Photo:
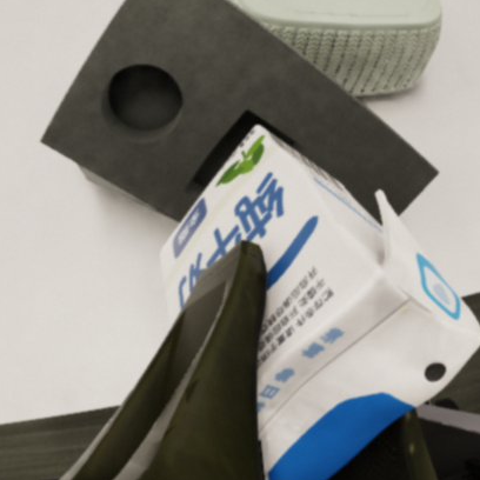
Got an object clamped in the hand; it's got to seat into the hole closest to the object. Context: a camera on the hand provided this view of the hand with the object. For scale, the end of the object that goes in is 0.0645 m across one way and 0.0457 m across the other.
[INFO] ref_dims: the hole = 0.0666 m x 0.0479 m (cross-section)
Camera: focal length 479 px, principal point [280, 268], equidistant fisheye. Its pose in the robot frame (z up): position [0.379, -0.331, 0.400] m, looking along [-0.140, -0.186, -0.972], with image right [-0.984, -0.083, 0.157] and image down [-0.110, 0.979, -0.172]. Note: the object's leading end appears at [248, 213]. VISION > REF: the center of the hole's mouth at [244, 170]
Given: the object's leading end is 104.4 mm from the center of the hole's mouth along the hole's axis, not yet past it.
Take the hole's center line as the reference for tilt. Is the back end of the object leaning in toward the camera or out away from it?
toward
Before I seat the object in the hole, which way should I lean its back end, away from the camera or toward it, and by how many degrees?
Away from the camera, by 3 degrees.
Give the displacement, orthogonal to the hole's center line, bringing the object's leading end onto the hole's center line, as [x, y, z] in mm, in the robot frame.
[-10.5, 16.4, -17.1]
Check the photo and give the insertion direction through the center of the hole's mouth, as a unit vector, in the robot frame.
[0.10, -0.69, -0.72]
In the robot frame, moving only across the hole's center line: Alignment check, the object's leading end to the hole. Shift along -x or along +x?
-x
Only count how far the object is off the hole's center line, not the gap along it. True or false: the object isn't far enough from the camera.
True
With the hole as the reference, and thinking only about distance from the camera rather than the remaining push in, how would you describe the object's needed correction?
Further from the camera
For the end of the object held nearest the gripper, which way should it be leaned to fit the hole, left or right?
left
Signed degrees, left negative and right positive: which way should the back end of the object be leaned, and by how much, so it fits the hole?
-5°
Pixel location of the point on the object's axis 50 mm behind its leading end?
[275, 277]
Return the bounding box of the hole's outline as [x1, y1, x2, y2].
[182, 106, 307, 227]
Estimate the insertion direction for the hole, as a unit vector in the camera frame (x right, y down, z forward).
[-0.15, -0.56, 0.81]
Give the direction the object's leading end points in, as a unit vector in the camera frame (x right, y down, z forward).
[-0.22, -0.50, 0.84]
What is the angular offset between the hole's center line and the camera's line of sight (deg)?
23 degrees
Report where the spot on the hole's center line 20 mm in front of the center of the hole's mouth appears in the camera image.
[247, 183]
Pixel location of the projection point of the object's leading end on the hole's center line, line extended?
[265, 264]
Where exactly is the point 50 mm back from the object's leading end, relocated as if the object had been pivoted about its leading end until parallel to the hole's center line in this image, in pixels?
[264, 287]
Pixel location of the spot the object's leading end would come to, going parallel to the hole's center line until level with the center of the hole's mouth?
[232, 132]
